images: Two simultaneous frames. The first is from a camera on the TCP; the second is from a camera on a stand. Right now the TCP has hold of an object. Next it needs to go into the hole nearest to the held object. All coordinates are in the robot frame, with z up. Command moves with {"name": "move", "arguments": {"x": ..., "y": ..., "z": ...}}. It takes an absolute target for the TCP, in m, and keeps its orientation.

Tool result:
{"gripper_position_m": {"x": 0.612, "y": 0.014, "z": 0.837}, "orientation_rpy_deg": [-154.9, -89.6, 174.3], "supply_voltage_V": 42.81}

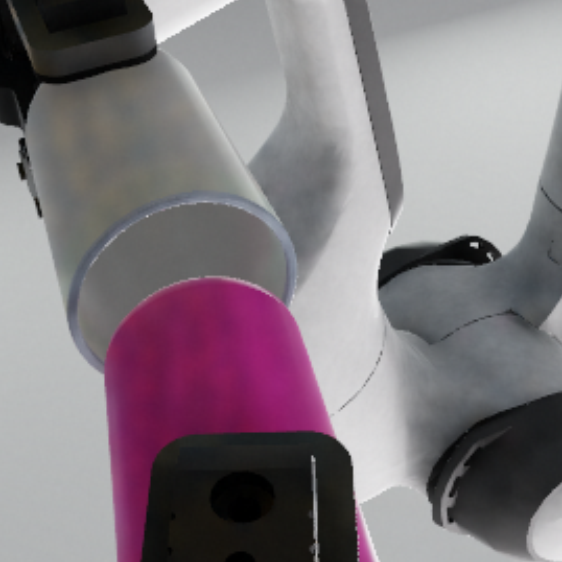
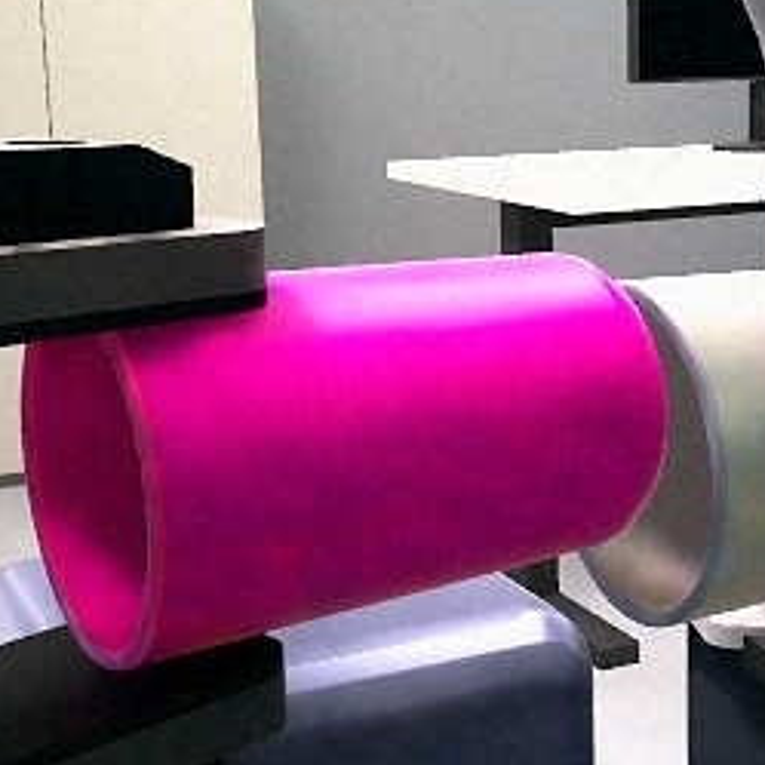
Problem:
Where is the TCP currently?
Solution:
{"x": 0.612, "y": 0.014, "z": 0.837}
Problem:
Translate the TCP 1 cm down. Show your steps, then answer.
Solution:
Now at {"x": 0.612, "y": 0.014, "z": 0.837}
Move by {"x": 0.000, "y": 0.000, "z": -0.010}
x: 0.612 + 0.000 = 0.612
y: 0.014 + 0.000 = 0.014
z: 0.837 - 0.010 = 0.827
Answer: {"name": "move", "arguments": {"x": 0.612, "y": 0.014, "z": 0.827}}
